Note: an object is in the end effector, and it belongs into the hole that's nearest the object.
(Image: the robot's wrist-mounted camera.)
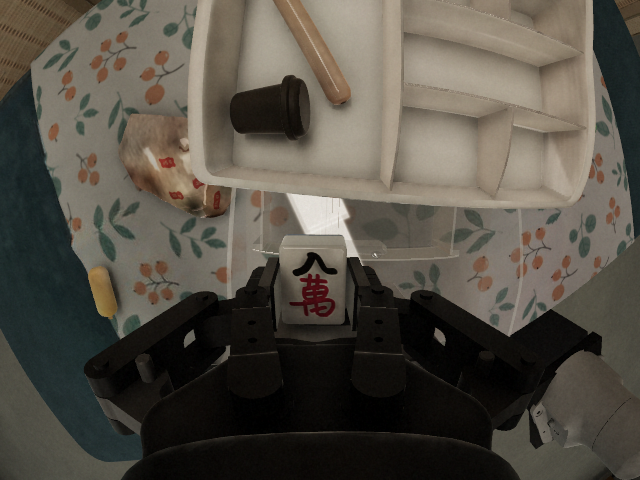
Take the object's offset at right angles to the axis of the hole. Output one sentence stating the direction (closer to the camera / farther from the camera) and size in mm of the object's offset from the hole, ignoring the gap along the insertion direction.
The object is 5.4 mm closer to the camera.
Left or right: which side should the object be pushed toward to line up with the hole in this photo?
right
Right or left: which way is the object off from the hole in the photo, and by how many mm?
Left, 11.4 mm
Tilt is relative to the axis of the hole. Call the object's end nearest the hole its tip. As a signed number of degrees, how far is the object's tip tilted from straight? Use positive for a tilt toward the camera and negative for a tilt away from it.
-5°
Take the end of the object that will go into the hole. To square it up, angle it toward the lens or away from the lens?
Toward the lens
